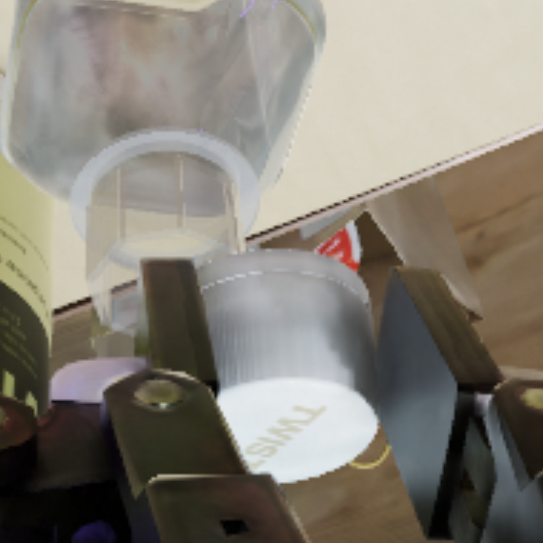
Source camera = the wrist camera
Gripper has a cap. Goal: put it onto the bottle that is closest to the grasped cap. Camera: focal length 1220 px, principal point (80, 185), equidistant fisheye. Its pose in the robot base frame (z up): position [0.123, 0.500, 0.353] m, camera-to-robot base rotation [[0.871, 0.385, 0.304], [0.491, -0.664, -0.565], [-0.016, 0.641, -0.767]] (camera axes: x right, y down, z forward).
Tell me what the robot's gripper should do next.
Tilt the cap's back end 7° to the near side, pivoting on its leading end. Shift the cap 14.3 mm left and 2.7 mm to the far side. Then slide it straight on.

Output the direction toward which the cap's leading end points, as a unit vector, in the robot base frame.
[-0.07, 0.10, -0.99]

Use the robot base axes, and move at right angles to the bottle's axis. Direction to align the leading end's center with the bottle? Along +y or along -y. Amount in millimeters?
-y, 10.8 mm

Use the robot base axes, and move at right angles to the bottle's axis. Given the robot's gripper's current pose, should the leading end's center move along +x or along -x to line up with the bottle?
-x

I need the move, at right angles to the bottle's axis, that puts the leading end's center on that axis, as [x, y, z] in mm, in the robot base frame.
[-9.7, -10.8, 0.0]

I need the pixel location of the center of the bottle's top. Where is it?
(169, 288)

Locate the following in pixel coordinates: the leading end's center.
(264, 314)

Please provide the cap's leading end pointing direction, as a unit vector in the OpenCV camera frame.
[0.00, -0.73, 0.68]

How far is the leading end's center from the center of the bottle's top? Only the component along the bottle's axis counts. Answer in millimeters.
10.2 mm

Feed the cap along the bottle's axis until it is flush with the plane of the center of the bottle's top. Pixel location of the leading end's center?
(258, 268)
